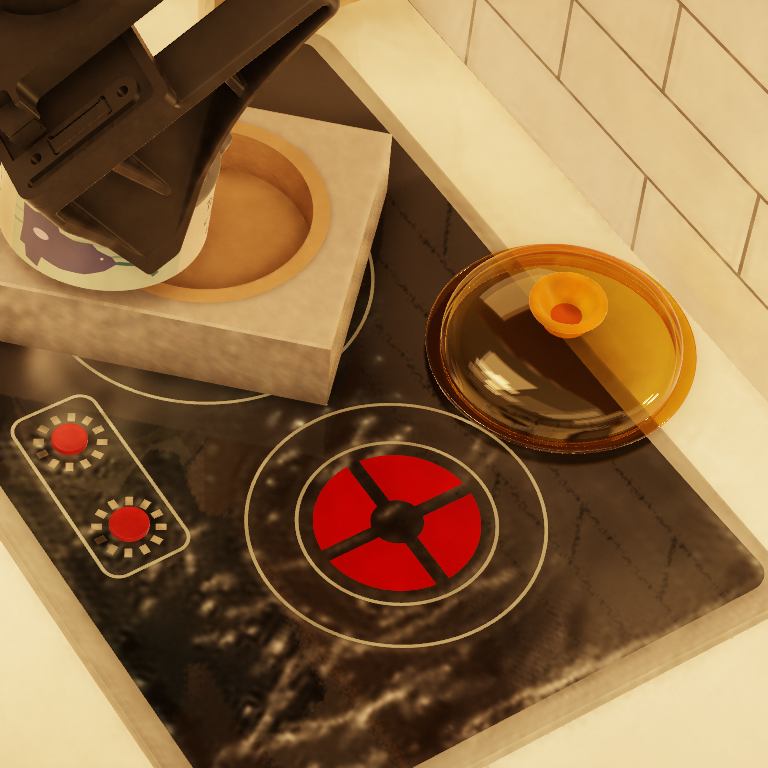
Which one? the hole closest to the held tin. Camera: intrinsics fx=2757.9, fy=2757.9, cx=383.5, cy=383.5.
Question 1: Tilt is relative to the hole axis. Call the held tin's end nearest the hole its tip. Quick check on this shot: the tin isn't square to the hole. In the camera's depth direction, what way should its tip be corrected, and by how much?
Away from the camera, 3°
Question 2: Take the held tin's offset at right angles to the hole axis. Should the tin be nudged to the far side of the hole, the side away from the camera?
Yes
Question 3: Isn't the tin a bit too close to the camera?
Yes
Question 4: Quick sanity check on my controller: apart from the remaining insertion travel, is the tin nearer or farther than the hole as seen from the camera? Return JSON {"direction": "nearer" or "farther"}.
{"direction": "nearer"}
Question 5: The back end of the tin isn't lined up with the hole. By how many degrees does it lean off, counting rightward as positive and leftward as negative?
+6°
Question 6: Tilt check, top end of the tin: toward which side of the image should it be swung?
Left
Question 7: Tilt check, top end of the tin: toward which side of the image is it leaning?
Right
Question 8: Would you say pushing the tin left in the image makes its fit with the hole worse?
Yes
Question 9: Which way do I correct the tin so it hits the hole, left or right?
right
